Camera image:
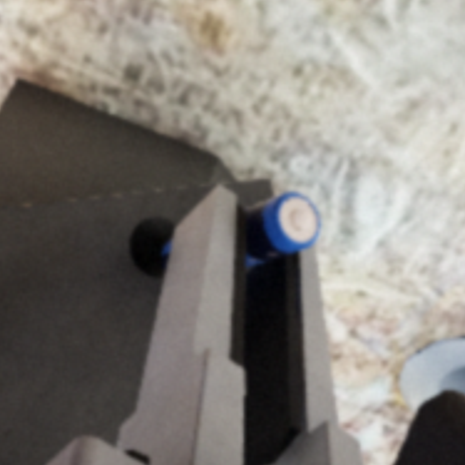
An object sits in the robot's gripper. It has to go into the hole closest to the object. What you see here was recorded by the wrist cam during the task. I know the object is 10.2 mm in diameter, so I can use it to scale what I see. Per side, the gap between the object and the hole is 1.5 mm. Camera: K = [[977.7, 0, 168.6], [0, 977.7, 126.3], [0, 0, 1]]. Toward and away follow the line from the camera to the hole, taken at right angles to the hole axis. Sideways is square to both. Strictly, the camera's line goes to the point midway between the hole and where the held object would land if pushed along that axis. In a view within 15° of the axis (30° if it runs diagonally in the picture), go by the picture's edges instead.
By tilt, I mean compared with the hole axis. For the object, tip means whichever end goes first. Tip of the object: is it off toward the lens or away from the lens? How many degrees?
Toward the lens, 4°
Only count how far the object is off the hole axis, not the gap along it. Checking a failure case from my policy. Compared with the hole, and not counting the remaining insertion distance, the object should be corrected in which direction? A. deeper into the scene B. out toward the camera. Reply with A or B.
B
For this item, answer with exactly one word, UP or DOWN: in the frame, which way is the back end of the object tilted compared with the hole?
DOWN
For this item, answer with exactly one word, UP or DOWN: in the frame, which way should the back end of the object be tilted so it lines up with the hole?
UP
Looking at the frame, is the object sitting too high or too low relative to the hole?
Too low
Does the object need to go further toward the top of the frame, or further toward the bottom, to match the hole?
Further toward the top
